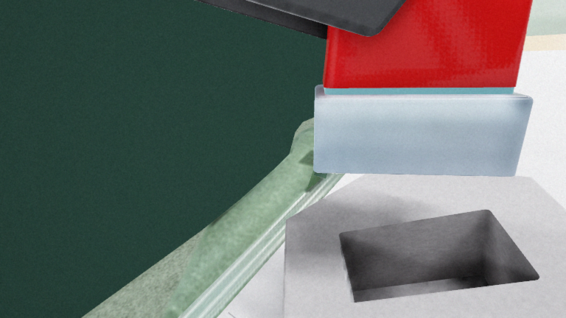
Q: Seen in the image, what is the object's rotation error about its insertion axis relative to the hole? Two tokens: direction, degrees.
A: clockwise 2
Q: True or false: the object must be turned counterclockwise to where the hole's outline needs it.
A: True
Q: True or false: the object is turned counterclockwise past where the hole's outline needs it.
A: False
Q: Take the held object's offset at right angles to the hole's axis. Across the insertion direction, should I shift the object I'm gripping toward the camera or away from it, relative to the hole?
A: I should shift it toward the camera.
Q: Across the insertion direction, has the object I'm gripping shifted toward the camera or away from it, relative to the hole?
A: It has shifted away from the camera.
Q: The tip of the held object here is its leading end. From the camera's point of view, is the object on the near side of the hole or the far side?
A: The far side.
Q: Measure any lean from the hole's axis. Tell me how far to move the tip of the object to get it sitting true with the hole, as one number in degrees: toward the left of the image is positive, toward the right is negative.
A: -10°
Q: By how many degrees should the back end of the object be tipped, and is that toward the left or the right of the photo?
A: 10°, toward the left.
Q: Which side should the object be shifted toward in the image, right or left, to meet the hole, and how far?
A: Right, 4.5 mm
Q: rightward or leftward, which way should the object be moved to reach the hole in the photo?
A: rightward
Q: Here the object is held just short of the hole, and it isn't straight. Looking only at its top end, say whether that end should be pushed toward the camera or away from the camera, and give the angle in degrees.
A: Toward the camera, 16°
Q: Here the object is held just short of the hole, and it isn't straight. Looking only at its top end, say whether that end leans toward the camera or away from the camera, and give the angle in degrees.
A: Away from the camera, 16°
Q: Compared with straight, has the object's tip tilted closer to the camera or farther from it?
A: Closer to the camera.
